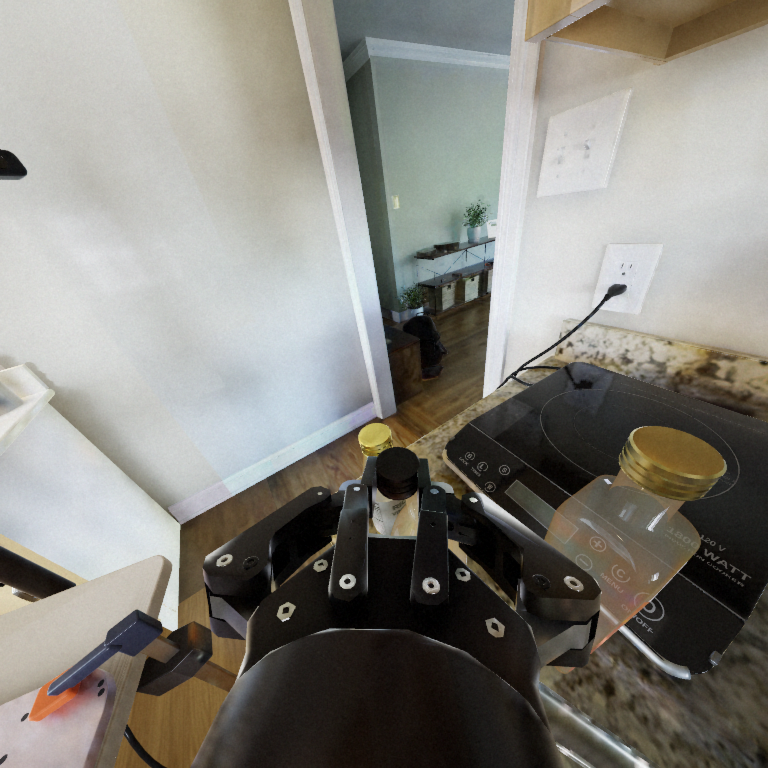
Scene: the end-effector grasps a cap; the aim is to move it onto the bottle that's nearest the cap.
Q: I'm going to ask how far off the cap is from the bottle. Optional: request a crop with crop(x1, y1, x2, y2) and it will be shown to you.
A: crop(340, 440, 460, 560)
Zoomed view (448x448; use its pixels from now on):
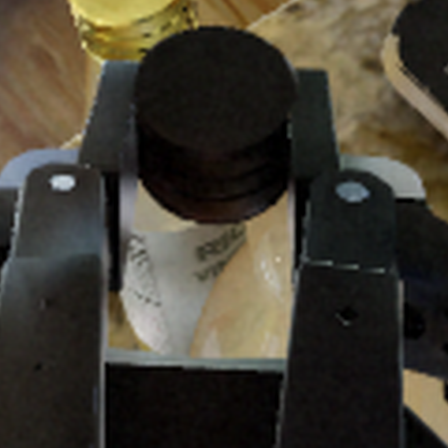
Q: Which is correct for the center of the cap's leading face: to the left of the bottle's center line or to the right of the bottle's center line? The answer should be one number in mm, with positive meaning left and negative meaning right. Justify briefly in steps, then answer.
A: Leading end at (215, 152), bottle at (308, 217)
Gap along the axis ≈ 24.5 mm
Pushed straight on, it lands at (229, 229)
Its miss has a component of 79.8 px left
Scale that way ≈ 5.1 px/mm
Offset = 79.8 / 5.1 = 15.6 mm
Final answer: +15.6
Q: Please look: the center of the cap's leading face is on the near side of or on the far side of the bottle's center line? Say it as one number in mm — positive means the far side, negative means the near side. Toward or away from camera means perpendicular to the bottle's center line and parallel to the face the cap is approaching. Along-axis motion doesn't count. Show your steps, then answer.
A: Leading end at (215, 152), bottle at (308, 217)
Gap along the axis ≈ 24.5 mm
Pushed straight on, it lands at (229, 229)
Its miss has a component of 2.3 px to the near side
Scale that way ≈ 4.73 px/mm
Offset = 2.3 / 4.73 = 0.5 mm
Final answer: -0.5
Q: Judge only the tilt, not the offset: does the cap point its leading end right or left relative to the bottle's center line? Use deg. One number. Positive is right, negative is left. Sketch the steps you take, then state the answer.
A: Leading end at (215, 152)
10 mm back along its center line: (214, 115)
If it were straight, that would be at (208, 117)
The difference has a component of 6.0 px right
At about 5.64 px/mm, that's 6.0 / 5.64 = 1.1 mm
Its back end leans asin(1.1 / 10) = 6° that way, so its leading end points left
Final answer: -6
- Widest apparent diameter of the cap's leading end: 163 px
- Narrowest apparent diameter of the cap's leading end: 137 px
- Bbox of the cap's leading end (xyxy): [134, 88, 297, 225]
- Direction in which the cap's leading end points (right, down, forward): [0.04, 0.84, 0.53]
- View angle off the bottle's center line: 32 deg
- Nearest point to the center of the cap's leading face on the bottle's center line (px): (300, 139)
